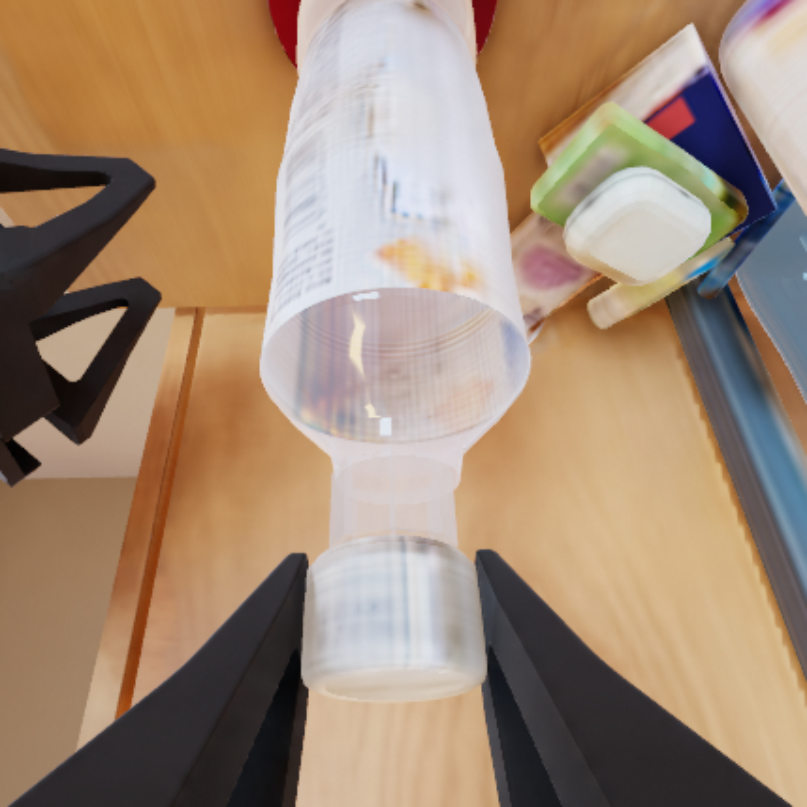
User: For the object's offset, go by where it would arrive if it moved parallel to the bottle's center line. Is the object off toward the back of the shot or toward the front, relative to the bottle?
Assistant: Toward the front
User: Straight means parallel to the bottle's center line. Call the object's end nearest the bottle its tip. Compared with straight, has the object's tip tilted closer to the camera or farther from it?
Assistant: Farther from the camera.
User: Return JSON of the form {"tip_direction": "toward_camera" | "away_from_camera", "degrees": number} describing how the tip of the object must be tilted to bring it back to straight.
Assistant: {"tip_direction": "toward_camera", "degrees": 8}
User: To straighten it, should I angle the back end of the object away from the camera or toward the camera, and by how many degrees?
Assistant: Away from the camera, 8 degrees
